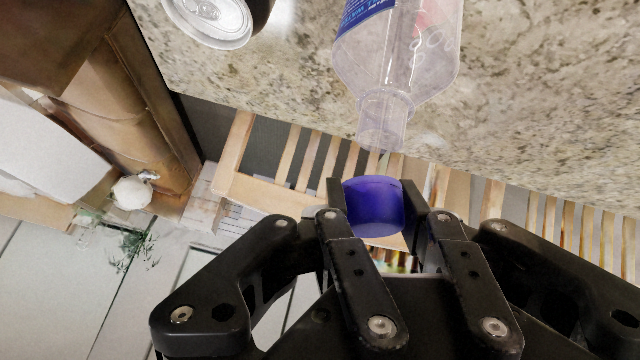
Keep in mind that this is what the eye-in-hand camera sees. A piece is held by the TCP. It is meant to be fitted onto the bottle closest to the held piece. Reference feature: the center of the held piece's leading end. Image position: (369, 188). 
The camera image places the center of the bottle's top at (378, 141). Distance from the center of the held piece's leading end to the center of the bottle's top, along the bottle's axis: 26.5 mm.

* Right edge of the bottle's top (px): (403, 145)
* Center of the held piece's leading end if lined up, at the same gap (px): (370, 186)
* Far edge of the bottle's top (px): (376, 153)
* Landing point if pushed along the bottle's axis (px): (377, 143)
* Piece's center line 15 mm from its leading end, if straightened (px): (364, 216)
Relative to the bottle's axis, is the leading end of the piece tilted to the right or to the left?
Left
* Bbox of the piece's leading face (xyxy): [338, 174, 401, 199]
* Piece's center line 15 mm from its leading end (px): (371, 216)
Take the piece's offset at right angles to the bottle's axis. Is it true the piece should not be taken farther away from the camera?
Yes
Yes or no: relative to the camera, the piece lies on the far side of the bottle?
Yes
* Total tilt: 13°
